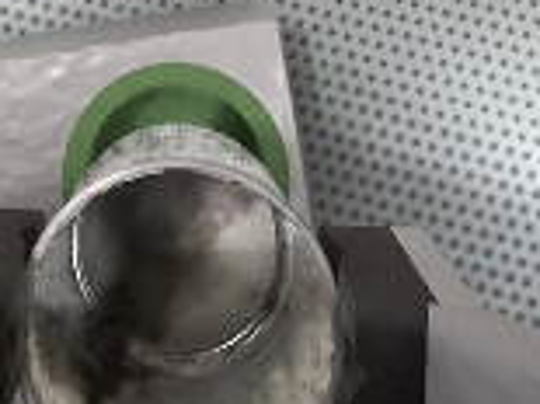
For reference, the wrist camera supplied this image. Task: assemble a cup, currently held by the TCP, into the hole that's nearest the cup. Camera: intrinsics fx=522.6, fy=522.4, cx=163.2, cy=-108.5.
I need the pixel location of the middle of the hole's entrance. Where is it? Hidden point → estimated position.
(175,179)
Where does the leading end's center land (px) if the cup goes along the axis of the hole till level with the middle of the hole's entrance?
(174,168)
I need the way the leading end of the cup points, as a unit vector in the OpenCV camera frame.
[0.02, 0.14, 0.99]
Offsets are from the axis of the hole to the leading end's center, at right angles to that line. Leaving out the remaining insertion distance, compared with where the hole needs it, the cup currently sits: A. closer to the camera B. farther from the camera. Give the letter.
A
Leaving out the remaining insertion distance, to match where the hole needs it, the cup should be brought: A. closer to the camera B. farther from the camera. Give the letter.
B
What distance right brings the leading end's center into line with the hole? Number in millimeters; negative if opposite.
0.2
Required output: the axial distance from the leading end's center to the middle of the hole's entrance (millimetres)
28.7 mm
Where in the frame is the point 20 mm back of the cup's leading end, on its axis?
(178,316)
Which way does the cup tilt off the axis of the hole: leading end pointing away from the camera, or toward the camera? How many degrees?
Away, 2°
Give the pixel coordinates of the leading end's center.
(177,239)
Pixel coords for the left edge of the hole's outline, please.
(84,183)
